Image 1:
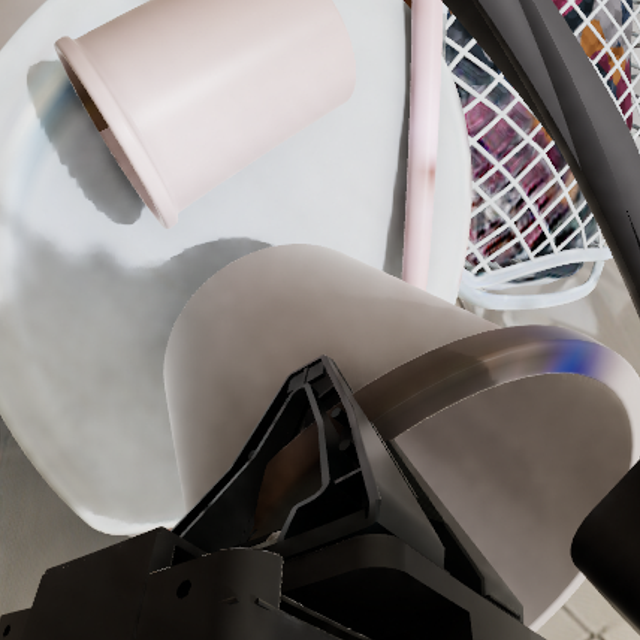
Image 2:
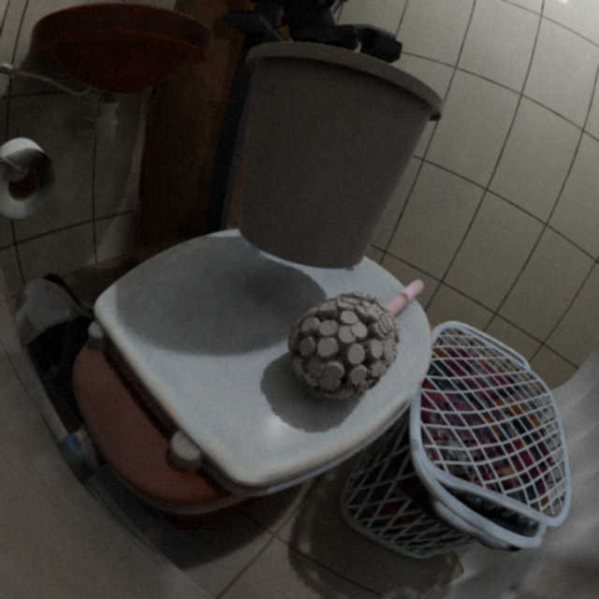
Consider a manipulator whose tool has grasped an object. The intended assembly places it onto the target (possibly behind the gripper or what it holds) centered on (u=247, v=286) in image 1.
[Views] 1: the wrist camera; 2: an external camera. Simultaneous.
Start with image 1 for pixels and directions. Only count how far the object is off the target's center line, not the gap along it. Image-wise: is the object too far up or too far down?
Too far down
